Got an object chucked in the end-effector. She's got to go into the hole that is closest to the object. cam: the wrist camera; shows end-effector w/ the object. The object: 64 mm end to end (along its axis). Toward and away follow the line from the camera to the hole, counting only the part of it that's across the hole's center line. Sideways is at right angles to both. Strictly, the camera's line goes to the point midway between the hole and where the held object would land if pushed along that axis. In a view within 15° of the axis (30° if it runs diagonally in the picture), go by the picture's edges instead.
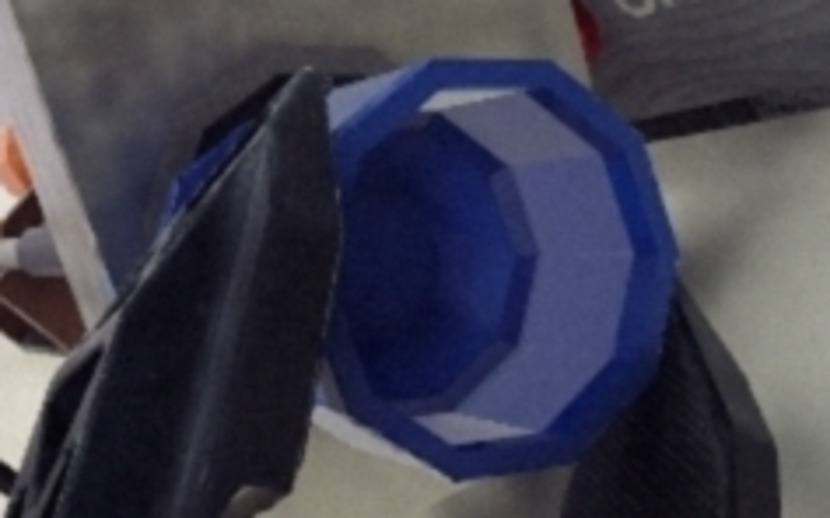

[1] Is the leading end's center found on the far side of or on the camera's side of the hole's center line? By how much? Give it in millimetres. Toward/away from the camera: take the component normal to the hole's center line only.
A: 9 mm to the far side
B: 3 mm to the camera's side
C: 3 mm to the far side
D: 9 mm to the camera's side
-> B
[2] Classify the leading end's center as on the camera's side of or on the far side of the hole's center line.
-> camera's side
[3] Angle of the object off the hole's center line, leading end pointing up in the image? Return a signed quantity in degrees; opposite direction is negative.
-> -8
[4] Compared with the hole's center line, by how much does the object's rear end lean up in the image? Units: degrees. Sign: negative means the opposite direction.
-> 8
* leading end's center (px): (295, 262)
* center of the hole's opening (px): (321, 214)
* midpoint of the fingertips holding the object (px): (486, 181)
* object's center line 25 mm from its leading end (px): (361, 263)
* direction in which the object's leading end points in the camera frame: [-0.49, 0.05, 0.87]
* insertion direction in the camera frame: [-0.48, -0.09, 0.87]
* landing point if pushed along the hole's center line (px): (284, 258)
